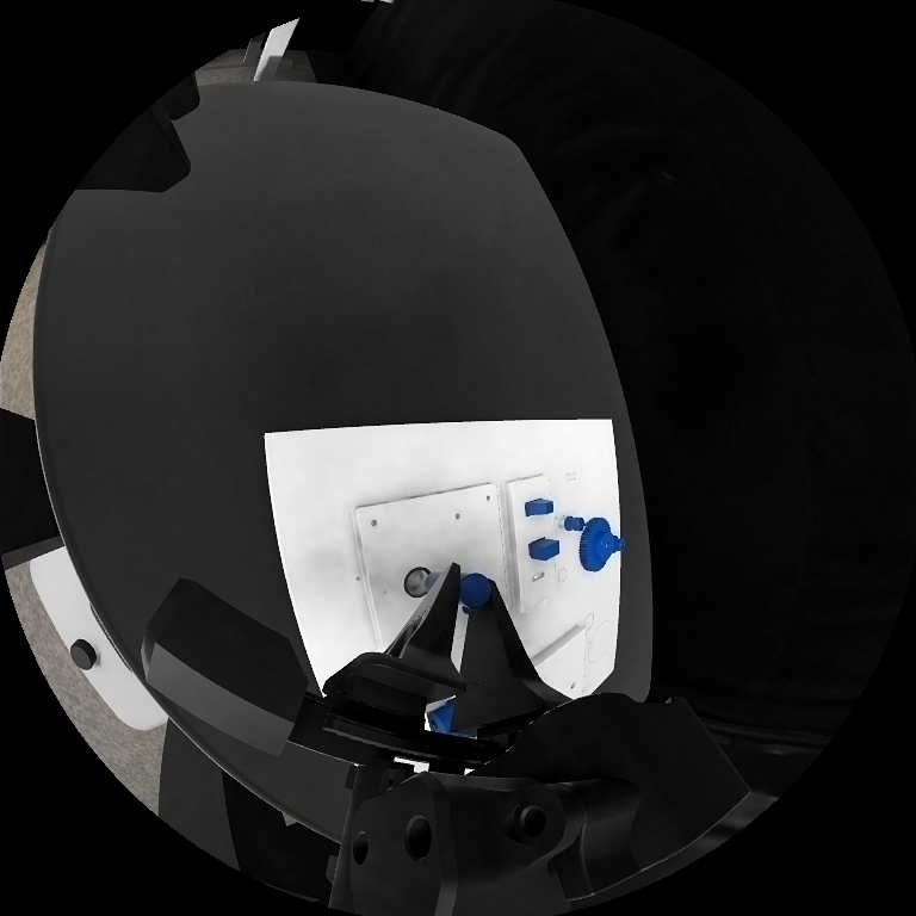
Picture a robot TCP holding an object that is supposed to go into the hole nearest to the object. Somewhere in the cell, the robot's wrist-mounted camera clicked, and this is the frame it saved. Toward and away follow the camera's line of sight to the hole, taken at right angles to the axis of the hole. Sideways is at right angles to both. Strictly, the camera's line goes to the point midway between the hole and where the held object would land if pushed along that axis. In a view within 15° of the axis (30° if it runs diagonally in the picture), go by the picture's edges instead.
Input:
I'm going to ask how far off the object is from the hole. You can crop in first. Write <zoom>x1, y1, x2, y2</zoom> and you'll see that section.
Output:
<zoom>360, 510, 540, 690</zoom>
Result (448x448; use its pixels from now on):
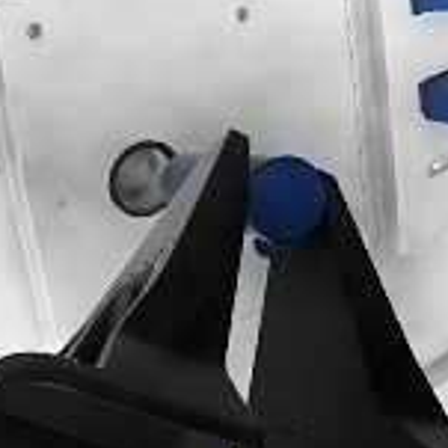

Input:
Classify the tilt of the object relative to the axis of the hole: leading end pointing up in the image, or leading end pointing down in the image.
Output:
down

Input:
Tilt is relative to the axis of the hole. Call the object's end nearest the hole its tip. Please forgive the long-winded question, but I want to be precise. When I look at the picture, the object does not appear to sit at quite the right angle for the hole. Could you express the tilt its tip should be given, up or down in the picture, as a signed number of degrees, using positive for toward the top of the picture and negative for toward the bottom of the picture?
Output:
+4.6°

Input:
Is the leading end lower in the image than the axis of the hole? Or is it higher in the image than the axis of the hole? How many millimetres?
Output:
higher, 4.5 mm

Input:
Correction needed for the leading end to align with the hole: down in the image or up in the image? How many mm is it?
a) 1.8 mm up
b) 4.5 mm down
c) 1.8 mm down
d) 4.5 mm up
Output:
b

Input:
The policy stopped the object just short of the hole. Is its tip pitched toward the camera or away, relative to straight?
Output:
Its tip is pitched away from the camera.

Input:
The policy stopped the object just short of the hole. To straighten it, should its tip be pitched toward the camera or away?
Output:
Its tip should be pitched toward the camera.

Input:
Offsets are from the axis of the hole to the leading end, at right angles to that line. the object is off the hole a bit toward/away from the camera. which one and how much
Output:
toward, 5.0 mm

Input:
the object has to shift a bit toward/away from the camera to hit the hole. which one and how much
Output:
away, 5.0 mm
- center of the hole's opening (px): (145, 179)
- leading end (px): (193, 183)
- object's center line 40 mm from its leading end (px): (265, 196)
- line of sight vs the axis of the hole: 33.6°
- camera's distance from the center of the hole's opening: 21.6 cm
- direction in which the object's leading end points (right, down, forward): [-0.39, 0.29, 0.87]
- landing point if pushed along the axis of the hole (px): (138, 157)
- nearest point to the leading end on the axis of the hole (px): (200, 207)
